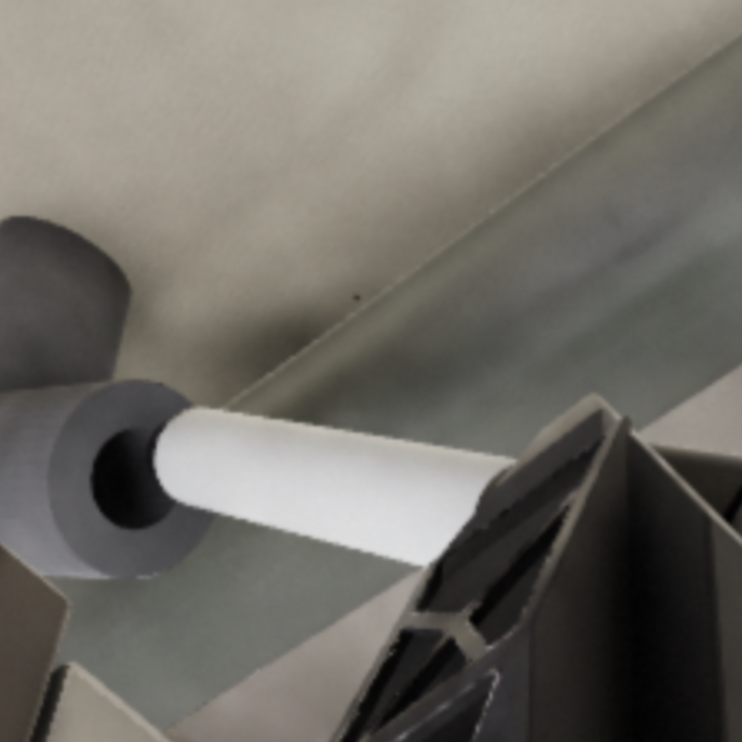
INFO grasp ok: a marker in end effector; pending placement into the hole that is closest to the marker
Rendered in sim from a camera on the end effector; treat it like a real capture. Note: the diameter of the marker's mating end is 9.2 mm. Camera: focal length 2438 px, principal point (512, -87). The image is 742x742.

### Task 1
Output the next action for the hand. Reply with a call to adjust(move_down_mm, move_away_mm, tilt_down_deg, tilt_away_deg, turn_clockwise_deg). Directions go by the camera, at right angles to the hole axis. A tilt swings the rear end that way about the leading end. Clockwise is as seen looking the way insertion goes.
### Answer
adjust(2.4, -3.3, -5, 6, 0)
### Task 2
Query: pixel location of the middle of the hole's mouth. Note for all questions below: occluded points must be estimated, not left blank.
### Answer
(136, 478)
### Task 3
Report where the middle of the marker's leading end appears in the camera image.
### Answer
(179, 452)
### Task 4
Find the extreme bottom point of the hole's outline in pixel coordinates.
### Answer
(136, 529)
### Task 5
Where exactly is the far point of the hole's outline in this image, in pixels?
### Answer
(181, 476)
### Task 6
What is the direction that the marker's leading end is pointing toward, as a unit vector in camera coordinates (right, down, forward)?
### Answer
[-0.48, 0.12, 0.87]
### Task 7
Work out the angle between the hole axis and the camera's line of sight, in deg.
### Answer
26
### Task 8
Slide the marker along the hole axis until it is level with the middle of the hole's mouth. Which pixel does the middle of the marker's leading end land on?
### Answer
(166, 452)
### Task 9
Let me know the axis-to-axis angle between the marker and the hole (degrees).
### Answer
8
